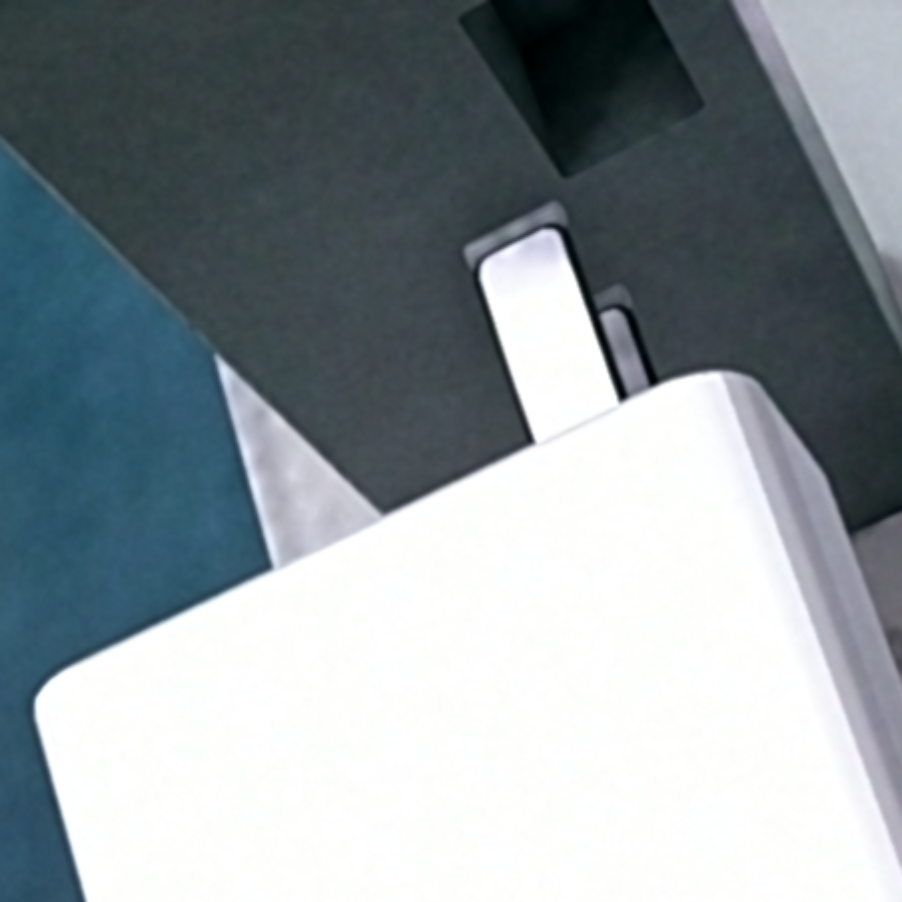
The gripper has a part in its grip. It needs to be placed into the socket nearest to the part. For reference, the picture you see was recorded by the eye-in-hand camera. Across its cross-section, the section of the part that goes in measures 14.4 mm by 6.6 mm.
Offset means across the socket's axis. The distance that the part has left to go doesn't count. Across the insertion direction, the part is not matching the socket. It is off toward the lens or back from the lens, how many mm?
Back from the lens, 2 mm.
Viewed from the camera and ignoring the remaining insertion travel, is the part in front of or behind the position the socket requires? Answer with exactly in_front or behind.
behind
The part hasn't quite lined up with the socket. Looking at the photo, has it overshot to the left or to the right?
It has overshot to the left.
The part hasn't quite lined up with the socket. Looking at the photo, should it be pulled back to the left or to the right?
It should be pulled back to the right.
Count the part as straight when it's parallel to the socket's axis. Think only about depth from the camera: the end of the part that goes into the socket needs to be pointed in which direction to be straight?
Away from the camera
